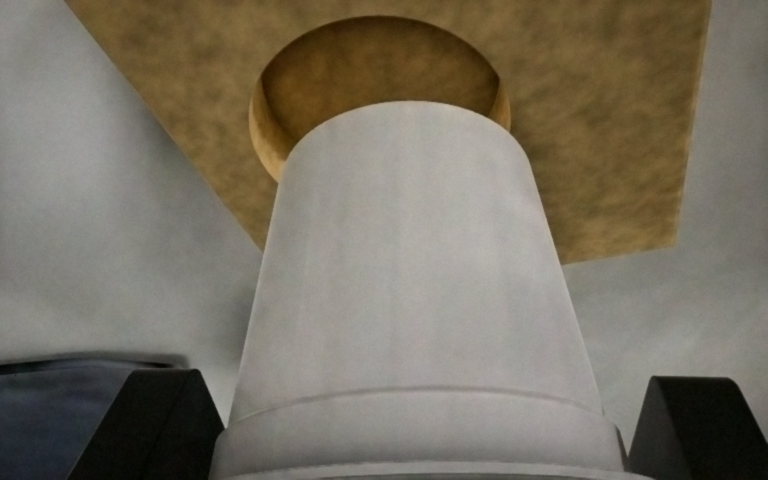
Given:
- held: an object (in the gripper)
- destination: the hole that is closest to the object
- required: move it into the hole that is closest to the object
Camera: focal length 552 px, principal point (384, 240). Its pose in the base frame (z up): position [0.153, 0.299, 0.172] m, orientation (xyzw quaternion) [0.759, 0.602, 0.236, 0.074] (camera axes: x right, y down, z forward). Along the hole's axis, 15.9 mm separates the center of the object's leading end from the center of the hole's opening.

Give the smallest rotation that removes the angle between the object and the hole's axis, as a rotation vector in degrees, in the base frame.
[0, -5, -2]
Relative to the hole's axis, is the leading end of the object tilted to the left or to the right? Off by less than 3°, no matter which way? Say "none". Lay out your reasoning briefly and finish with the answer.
Leading end at (404, 190)
30 mm back along its center line: (412, 385)
If it were straight, that would be at (409, 375)
The difference has a component of 3.4 px to the right
At about 8.45 px/mm, that's 3.4 / 8.45 = 0.4 mm
Its back end leans asin(0.4 / 30) = 1° that way, so its leading end points to the left
Final answer: none
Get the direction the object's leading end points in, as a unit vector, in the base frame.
[-0.49, 0.30, -0.82]
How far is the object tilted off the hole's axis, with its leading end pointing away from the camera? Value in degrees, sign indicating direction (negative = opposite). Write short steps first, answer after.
Leading end at (404, 190)
30 mm back along its center line: (412, 385)
If it were straight, that would be at (409, 375)
The difference has a component of 11.1 px further from the camera
At about 3.67 px/mm, that's 11.1 / 3.67 = 3.0 mm
Its back end leans asin(3.0 / 30) = 6° that way, so its leading end points nearer to the camera
Final answer: -6
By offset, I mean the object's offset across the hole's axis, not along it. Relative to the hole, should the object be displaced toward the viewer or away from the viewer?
Away from the viewer
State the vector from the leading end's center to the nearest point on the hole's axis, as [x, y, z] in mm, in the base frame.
[2.3, -3.8, -2.5]
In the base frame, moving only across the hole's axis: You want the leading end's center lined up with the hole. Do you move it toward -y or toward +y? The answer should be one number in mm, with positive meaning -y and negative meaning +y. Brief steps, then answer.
Move to the right ≈ -4.0 mm, along [0.15, 0.95, 0.28]
Move further from the camera ≈ 3.2 mm, along [0.90, -0.02, -0.43]
y: -4.0 × 0.95 + 3.2 × -0.02 = -3.9 mm
Final answer: 3.9
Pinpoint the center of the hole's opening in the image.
(379, 137)
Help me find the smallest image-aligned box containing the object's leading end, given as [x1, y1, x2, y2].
[280, 95, 530, 255]
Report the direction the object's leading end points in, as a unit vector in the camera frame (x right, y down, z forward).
[-0.01, -0.83, 0.55]
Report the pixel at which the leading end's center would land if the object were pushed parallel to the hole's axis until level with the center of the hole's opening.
(402, 122)
